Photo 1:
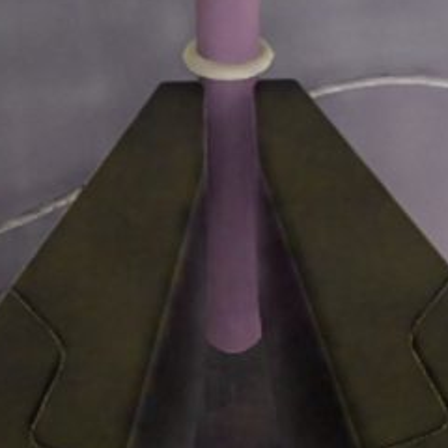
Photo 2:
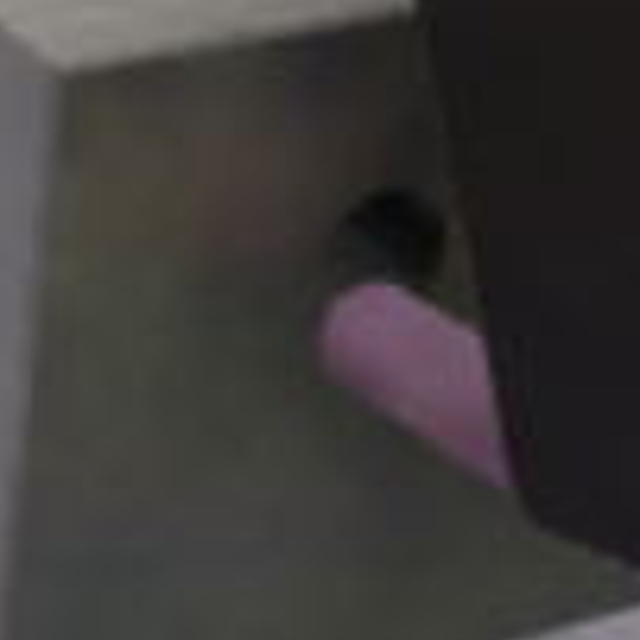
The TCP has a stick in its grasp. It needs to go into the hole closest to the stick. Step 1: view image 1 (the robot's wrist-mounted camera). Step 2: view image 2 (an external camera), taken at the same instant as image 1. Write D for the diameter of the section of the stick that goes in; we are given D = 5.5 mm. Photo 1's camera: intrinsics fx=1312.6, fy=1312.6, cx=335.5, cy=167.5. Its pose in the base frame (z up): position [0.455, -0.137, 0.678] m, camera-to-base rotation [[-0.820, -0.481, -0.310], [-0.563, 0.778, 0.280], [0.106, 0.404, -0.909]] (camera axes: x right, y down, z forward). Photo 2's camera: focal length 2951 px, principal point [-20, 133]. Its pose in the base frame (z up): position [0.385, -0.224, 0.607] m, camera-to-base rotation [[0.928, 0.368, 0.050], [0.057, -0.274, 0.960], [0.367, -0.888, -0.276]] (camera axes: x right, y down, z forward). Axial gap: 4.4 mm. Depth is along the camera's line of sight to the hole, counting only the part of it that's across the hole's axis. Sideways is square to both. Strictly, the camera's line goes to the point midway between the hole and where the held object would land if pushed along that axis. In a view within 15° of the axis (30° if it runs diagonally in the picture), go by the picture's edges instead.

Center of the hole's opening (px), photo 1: [194, 391]
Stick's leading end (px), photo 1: [233, 340]
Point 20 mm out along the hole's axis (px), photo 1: [184, 212]
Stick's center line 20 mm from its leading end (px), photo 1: [230, 170]
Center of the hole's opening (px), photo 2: [381, 258]
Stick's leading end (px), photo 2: [354, 326]
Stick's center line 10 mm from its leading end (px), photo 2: [480, 403]
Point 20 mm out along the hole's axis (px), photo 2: [625, 454]
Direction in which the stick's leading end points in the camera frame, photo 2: [-0.51, -0.32, 0.80]
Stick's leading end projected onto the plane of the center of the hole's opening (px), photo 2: [306, 285]
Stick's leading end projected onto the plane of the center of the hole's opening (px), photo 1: [234, 376]

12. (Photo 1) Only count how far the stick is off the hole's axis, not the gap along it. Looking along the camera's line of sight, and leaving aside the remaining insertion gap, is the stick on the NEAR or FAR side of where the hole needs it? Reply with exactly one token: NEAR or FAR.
FAR

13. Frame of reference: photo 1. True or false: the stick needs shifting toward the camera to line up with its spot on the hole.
True

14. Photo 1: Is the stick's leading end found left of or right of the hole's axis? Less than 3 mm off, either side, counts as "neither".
Right

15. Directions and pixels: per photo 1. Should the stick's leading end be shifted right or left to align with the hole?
Left

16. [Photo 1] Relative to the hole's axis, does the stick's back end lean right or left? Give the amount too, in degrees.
1° right

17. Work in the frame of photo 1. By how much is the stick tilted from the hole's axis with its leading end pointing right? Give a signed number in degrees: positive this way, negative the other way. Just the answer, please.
-1

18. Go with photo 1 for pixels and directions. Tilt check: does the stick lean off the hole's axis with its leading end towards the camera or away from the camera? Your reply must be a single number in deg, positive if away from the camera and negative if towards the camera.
+7

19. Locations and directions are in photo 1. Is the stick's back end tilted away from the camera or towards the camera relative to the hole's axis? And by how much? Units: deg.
7° towards

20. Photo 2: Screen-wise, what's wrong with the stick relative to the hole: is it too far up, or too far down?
It's too far down on the screen.
